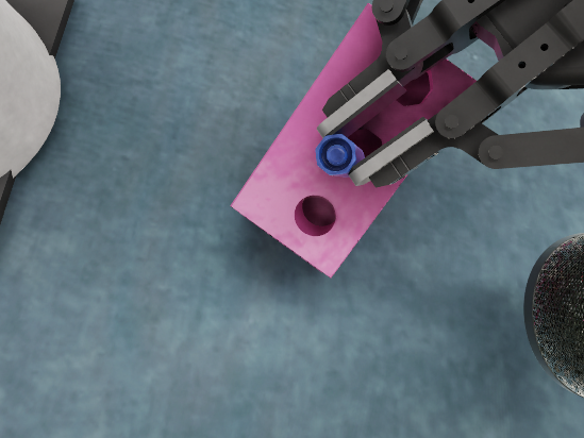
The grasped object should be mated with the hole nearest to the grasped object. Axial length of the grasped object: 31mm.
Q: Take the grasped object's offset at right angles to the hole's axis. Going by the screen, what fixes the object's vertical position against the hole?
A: Bring it higher
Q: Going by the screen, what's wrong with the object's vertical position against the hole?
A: It's low
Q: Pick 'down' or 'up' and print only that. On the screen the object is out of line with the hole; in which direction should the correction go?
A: up
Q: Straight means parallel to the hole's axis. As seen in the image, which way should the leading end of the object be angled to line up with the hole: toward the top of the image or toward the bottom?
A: top
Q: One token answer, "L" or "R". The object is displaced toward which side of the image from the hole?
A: L
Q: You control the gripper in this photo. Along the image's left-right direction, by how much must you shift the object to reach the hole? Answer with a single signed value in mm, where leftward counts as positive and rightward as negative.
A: -6 mm
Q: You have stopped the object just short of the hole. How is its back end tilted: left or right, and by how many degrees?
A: Left, 3°
